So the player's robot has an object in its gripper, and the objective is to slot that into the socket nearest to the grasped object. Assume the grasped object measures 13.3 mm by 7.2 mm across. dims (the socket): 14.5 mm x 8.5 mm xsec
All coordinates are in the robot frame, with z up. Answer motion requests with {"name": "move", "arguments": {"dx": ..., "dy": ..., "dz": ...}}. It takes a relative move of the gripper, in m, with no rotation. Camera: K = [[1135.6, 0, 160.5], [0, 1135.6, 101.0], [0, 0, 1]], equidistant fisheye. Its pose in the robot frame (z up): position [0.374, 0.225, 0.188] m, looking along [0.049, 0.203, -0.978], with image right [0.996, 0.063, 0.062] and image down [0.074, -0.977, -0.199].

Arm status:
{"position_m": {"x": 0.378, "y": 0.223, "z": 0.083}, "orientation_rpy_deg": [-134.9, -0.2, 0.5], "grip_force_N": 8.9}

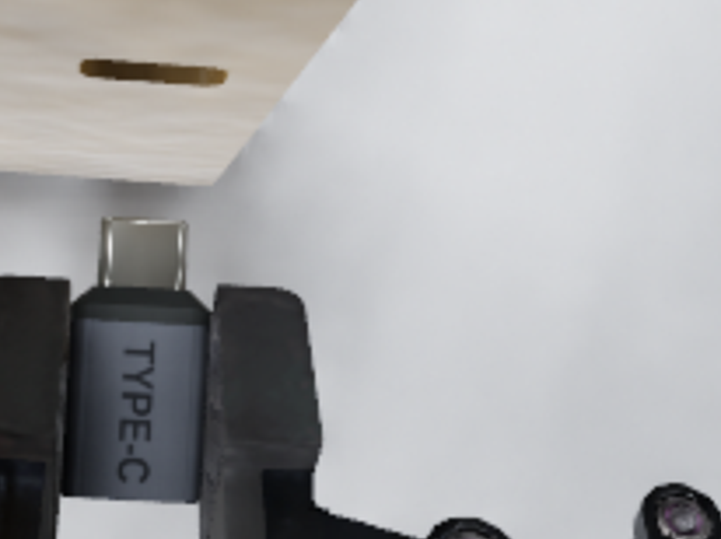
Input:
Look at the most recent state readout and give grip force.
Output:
8.9 N
